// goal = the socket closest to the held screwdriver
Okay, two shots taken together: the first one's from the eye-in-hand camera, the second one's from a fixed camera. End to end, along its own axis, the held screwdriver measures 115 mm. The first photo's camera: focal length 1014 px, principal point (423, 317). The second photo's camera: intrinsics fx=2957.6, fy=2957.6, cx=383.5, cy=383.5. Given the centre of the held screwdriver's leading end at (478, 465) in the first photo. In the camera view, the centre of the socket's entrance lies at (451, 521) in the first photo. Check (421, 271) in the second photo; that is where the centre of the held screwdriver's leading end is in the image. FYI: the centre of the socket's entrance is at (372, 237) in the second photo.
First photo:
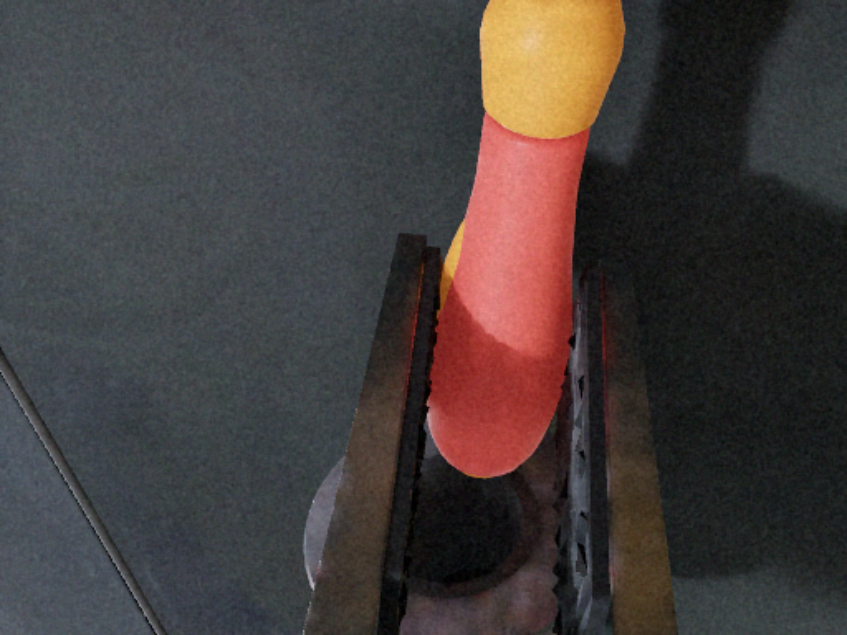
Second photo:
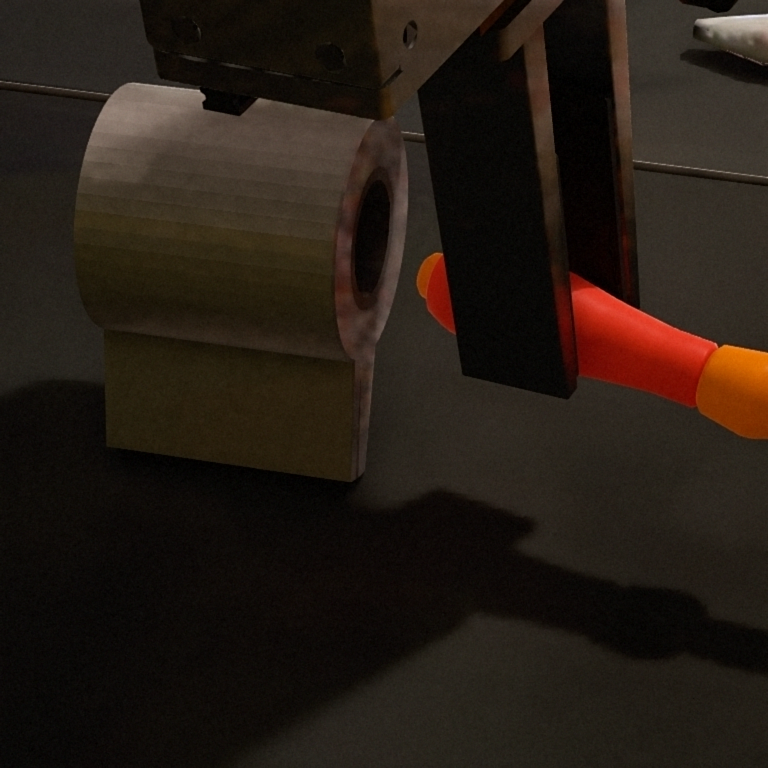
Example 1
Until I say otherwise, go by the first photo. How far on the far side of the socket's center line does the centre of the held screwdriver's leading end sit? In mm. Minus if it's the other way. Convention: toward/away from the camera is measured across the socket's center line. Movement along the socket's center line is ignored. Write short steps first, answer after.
The first photo: leading end at (478, 465), socket at (451, 521)
The second photo: leading end at (421, 271), socket at (372, 237)
Let g be the gap along the axis, d the offset away from the first photo's camera, and s the offset to the right in the first photo
s ≈ 6.1 mm
In the first photo it looks 7.8 mm out along the axis: 0.58 g + 0.81 d - 0.02 s = 7.8
In the second photo it looks 10.4 mm out along the axis: 0.96 g + 0.2 d - 0.18 s = 10.4
Solving: g = 11.7 mm, d = 1.4 mm
Answer: 1.4
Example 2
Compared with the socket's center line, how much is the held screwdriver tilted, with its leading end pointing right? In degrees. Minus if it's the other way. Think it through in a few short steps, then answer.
Leading end at (478, 465)
50 mm back along its center line: (523, 204)
If it were straight, that would be at (438, 224)
The difference has a component of 88.8 px right
At about 7.71 px/mm, that's 88.8 / 7.71 = 11.5 mm
Its back end leans asin(11.5 / 50) = 13° that way, so its leading end points left
Answer: -13
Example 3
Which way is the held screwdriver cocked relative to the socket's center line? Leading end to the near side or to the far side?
near side
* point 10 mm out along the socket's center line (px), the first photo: (443, 485)
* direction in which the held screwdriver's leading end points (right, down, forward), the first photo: [-0.08, 0.78, 0.62]
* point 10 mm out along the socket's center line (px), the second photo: (420, 243)
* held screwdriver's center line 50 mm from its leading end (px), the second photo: (647, 354)
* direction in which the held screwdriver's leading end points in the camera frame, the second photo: [-0.87, -0.34, 0.35]
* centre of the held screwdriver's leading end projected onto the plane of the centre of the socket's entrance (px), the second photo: (365, 264)
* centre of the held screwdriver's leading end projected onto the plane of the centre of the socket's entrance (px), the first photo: (485, 507)
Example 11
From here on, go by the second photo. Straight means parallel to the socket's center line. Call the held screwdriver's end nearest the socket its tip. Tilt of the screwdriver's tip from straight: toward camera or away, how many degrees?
Away, 6°
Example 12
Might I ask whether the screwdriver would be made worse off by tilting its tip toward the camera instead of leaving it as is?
No
